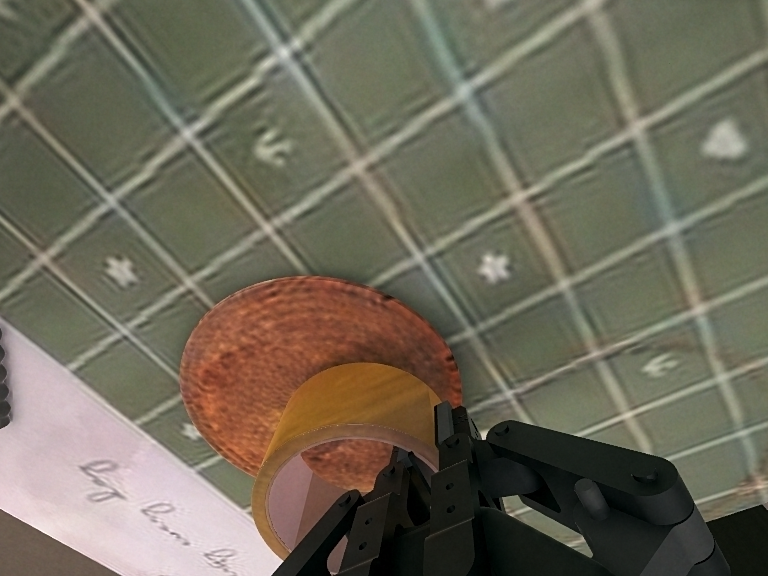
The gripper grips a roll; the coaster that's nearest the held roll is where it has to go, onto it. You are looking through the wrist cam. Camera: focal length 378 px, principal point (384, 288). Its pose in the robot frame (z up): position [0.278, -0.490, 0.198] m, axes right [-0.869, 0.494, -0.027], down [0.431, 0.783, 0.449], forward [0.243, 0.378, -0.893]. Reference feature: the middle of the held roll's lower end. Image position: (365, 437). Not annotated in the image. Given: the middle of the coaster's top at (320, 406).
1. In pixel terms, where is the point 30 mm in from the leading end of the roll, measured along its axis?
(361, 482)
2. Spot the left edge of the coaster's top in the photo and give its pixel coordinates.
(179, 386)
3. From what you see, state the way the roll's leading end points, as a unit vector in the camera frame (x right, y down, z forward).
[0.02, -0.32, 0.95]
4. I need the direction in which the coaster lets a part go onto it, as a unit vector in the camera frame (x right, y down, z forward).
[0.03, -0.45, 0.89]
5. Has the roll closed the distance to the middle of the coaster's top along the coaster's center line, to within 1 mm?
no
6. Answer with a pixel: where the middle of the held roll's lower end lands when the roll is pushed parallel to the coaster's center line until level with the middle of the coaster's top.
(367, 420)
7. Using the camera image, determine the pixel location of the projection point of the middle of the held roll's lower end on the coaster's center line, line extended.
(316, 422)
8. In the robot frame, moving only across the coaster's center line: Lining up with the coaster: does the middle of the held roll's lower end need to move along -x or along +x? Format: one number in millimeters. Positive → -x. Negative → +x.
-17.4
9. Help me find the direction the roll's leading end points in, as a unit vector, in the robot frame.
[0.07, 0.11, -0.99]
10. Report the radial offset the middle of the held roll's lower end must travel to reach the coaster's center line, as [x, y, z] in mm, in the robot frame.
[17.4, -21.0, 0.0]
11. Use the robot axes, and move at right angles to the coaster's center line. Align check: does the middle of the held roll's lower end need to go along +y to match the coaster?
no
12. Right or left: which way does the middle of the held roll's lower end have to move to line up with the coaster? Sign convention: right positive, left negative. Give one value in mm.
-26.8
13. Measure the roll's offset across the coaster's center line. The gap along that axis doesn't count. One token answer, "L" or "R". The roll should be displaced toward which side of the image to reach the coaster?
L
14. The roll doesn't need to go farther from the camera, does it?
No, it doesn't.
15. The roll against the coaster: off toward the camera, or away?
away
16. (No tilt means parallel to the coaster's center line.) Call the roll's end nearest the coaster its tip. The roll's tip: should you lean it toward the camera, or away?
toward
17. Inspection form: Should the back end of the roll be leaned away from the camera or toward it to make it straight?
The back end should be leaned 7.7° away from the camera.
